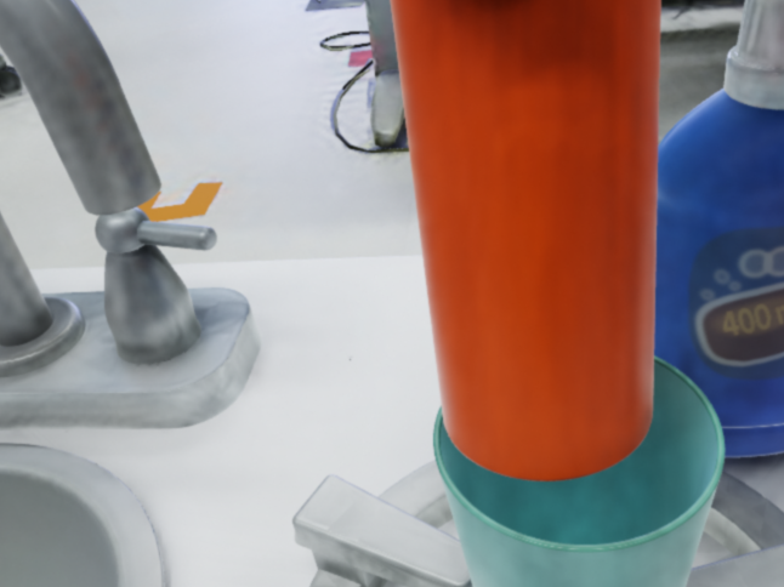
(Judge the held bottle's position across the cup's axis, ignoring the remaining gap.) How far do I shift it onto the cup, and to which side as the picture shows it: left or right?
4.8 mm to the right

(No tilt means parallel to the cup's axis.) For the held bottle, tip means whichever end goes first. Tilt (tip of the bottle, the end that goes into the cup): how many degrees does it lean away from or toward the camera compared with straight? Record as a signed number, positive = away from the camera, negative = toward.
-6°

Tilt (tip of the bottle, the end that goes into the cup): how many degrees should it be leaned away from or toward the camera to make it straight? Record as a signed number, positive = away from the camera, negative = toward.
6°
